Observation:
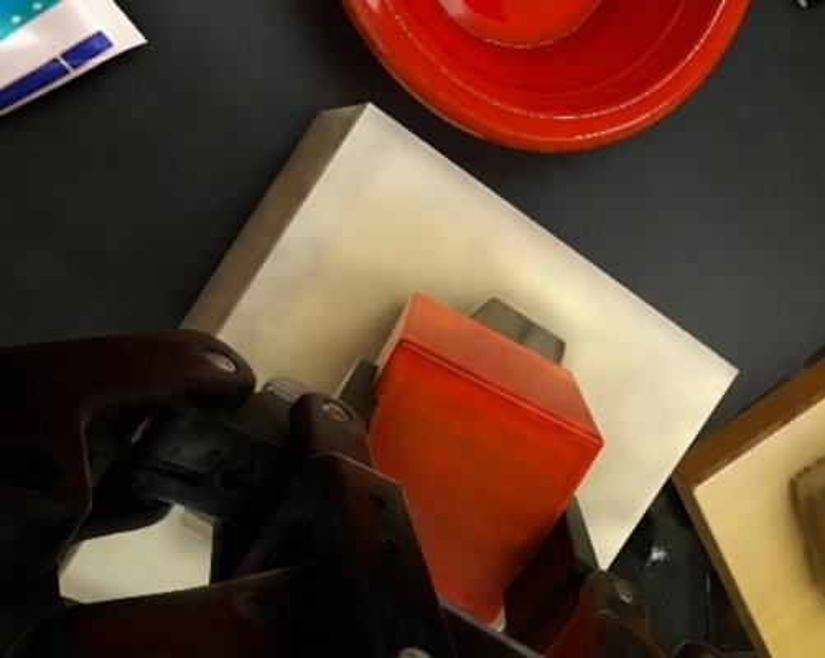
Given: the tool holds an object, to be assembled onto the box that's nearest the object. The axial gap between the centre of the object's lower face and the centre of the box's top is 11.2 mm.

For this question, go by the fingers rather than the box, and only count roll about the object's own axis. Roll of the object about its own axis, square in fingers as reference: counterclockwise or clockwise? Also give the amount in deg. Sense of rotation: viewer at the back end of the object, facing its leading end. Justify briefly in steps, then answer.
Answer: Across its leading end, its midline runs from (371,370) to (528,448)
Square in the fingers, that would run from (376,361) to (523,456)
So it's rolled about 7° counterclockwise
So: 7 degrees counterclockwise
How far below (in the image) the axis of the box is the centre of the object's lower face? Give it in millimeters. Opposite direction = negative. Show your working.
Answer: Leading end at (451,410), box at (440,467)
Gap along the axis ≈ 11.2 mm
Pushed straight on, it lands at (441,395)
Its miss has a component of 71.9 px up in the image
Scale that way ≈ 3.37 px/mm
Offset = 71.9 / 3.37 = 21.3 mm
So: -21.3
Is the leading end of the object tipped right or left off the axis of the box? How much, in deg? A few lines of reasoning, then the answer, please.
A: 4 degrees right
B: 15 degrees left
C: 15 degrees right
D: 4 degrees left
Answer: Leading end at (451,410)
30 mm back along its center line: (449,458)
If it were straight, that would be at (485,457)
The difference has a component of 34.5 px left
At about 4.44 px/mm, that's 34.5 / 4.44 = 7.8 mm
Its back end leans asin(7.8 / 30) = 15° that way, so its leading end points right
So: C
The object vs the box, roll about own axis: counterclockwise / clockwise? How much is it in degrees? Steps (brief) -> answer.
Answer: Across its leading end, its midline runs from (371,370) to (528,448)
Matched to the box, that would run from (375,362) to (523,455)
So it's rolled about 6° counterclockwise
So: 6 degrees counterclockwise
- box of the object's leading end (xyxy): [328, 288, 574, 521]
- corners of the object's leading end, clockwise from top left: (415,288), (574,372), (485,521), (328,447)
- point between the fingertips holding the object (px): (446,451)
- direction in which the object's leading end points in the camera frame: [-0.08, -0.25, 0.97]
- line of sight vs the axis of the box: 29 degrees
